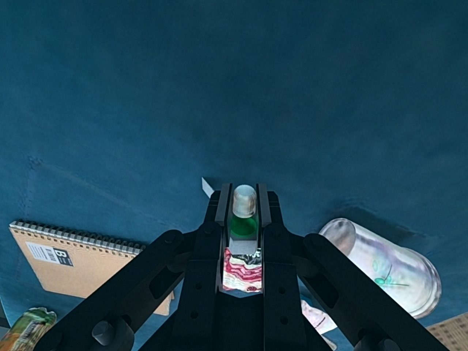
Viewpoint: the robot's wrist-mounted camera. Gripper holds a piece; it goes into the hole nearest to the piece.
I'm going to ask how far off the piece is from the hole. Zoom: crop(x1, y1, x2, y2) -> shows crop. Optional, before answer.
crop(180, 170, 280, 270)
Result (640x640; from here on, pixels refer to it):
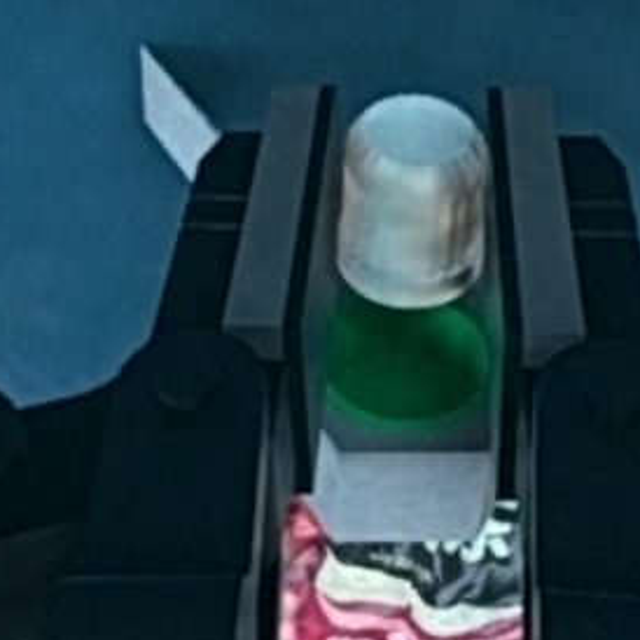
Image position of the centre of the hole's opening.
[405, 353]
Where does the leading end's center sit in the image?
[409, 255]
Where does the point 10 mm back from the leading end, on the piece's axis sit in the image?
[414, 186]
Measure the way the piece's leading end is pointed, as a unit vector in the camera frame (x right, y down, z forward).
[-0.02, 0.83, 0.56]
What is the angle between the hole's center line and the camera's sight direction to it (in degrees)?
43
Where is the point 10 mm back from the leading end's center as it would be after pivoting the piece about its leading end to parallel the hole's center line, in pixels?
[416, 185]
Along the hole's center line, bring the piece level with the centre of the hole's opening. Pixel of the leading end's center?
[399, 367]
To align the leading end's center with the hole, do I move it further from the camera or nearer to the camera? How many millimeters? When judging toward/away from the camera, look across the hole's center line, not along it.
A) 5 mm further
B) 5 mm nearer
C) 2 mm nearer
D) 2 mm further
D
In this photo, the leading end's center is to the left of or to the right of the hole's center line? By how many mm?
0 mm
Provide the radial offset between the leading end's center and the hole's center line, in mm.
2
